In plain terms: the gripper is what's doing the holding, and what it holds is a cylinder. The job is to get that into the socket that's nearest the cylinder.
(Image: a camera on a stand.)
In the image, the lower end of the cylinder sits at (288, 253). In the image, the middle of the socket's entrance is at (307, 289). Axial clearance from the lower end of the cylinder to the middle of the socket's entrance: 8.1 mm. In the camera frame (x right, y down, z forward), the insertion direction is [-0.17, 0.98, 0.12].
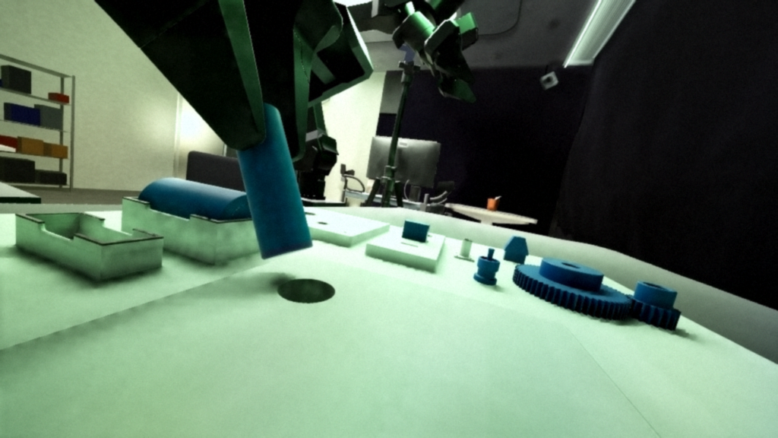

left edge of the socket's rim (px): (277, 288)
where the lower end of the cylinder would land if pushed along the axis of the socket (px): (285, 276)

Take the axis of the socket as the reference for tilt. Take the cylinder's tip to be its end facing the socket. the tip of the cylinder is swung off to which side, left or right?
right

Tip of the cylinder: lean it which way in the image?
Left
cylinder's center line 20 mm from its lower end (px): (274, 195)

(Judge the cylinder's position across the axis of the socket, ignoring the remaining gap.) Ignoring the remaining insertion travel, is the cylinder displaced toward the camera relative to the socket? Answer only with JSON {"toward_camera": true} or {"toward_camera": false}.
{"toward_camera": false}

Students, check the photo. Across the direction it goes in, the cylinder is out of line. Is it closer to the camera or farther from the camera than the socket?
Farther

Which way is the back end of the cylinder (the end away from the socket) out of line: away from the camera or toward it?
Away from the camera
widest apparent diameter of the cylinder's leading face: 53 px
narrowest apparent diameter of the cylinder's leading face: 2 px
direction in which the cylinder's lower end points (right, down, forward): [0.26, 0.96, -0.07]
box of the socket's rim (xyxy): [277, 278, 335, 302]
